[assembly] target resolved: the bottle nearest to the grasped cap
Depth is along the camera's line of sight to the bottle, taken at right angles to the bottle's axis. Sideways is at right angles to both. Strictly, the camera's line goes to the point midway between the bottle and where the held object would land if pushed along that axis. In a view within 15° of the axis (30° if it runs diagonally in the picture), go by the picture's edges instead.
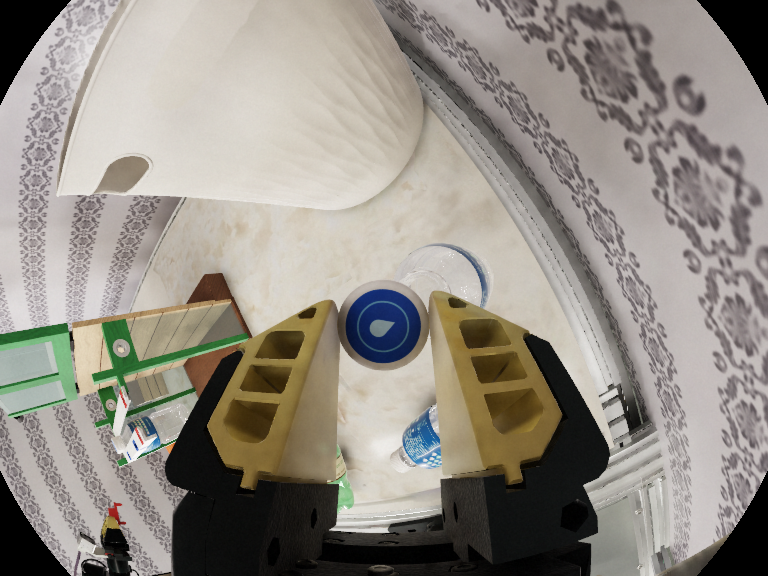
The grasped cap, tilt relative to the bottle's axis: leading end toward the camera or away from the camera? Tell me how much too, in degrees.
away, 22°
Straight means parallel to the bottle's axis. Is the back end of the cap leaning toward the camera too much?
Yes
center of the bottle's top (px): (414, 302)
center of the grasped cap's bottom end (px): (384, 320)
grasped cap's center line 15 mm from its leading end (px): (382, 326)
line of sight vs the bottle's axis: 20°
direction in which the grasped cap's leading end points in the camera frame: [0.03, -0.01, 1.00]
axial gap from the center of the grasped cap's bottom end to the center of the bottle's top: 37 mm
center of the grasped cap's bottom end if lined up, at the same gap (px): (383, 316)
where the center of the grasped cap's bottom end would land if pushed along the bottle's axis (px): (414, 306)
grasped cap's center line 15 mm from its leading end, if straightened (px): (365, 329)
